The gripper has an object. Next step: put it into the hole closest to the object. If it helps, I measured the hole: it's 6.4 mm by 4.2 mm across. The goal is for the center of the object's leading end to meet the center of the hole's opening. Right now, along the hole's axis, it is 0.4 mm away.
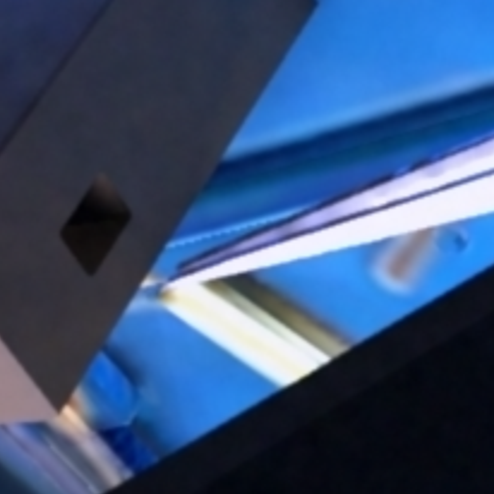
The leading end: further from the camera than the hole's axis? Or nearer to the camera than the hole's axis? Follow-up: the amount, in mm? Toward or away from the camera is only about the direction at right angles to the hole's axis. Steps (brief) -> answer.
Leading end at (175, 274), hole at (96, 224)
Gap along the axis ≈ 0.4 mm
Pushed straight in, it lands at (171, 275)
Its miss has a component of 68.6 px further from the camera
Scale that way ≈ 9.82 px/mm
Offset = 68.6 / 9.82 = 7.0 mm
Answer: Further, 7.0 mm
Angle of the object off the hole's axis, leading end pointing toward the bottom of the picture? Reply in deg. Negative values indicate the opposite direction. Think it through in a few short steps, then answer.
Leading end at (175, 274)
20 mm back along its center line: (393, 203)
If it were straight, that would be at (410, 248)
The difference has a component of 47.7 px toward the top of the picture
At about 15.47 px/mm, that's 47.7 / 15.47 = 3.1 mm
Its back end leans asin(3.1 / 20) = 9° that way, so its leading end points toward the bottom of the picture
Answer: 9
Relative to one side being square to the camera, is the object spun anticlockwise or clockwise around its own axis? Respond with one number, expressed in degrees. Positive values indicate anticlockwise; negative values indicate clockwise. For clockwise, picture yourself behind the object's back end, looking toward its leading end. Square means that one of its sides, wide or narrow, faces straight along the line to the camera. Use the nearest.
30
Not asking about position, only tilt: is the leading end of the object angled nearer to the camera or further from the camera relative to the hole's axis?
Further
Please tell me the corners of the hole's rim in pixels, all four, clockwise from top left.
(101, 169), (133, 214), (91, 279), (57, 234)
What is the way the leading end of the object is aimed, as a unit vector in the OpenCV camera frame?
[-0.78, 0.26, 0.57]
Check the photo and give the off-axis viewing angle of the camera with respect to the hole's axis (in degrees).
48°
